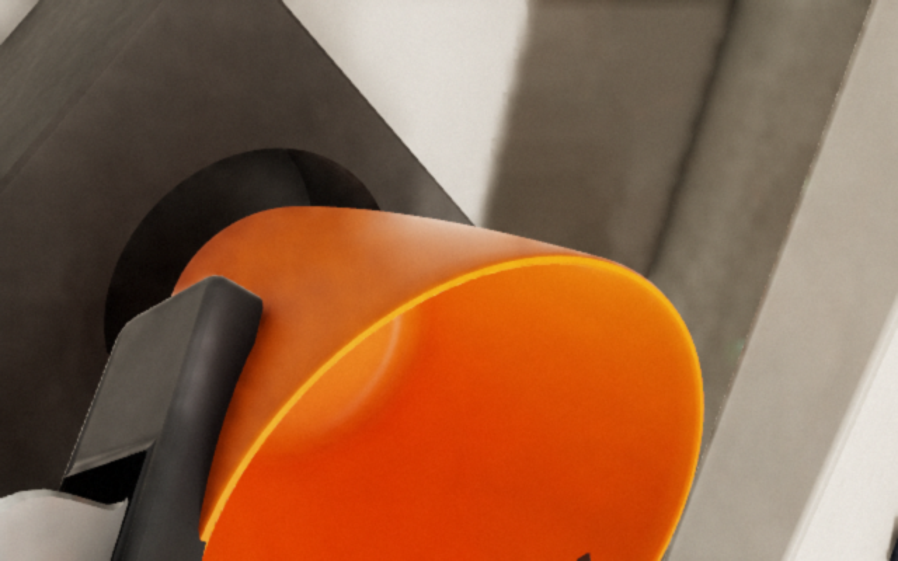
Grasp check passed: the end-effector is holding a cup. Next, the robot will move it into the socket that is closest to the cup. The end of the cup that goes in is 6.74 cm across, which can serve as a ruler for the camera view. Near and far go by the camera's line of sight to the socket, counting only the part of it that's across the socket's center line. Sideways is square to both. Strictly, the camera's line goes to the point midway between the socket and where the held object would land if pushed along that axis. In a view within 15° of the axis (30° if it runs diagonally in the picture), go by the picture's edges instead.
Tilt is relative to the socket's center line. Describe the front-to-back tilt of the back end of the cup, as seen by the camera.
Leaning toward the camera

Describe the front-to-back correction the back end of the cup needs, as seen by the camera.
Leaning away from the camera

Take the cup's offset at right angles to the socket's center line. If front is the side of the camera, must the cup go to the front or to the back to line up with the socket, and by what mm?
To the back, 3.2 mm.

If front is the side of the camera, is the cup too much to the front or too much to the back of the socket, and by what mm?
Too much to the front, 3.2 mm.

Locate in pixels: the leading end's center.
[287, 317]

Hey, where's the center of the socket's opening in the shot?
[268, 300]

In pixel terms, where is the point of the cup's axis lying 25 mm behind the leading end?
[331, 366]

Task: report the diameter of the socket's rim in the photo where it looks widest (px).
318 px

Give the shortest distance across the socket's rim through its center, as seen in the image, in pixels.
254 px

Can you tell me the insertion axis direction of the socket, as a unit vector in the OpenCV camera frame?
[-0.67, -0.36, 0.65]

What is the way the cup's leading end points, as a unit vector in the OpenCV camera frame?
[-0.52, -0.33, 0.79]

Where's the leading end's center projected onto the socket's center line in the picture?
[297, 323]

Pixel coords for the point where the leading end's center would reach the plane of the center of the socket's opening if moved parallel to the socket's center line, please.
[258, 295]
